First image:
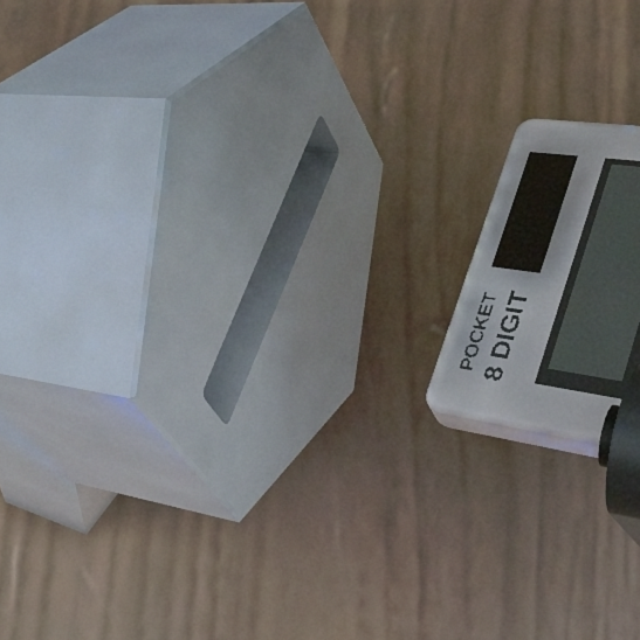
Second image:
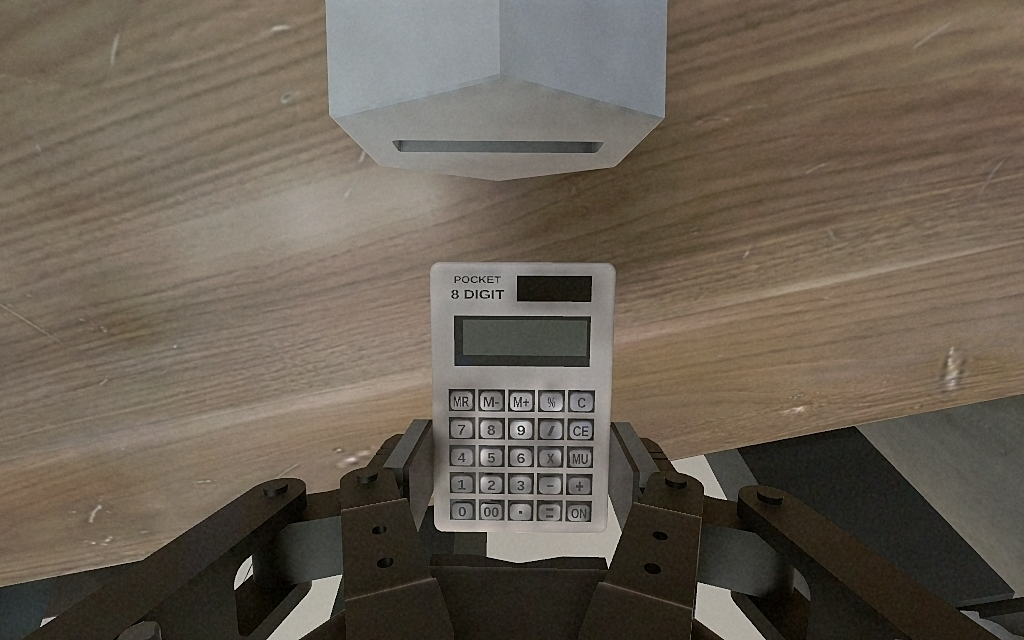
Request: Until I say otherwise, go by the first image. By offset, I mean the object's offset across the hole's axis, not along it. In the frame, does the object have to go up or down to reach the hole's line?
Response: It has to go down in the frame.
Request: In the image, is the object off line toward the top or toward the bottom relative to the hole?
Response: Toward the top
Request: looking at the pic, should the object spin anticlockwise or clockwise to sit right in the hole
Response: clockwise
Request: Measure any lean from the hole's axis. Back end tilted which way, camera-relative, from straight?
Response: Away from the camera.
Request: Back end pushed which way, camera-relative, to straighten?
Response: Toward the camera.
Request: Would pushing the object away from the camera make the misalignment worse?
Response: Yes
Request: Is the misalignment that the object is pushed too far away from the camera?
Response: Yes
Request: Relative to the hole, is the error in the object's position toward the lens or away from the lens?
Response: Away from the lens
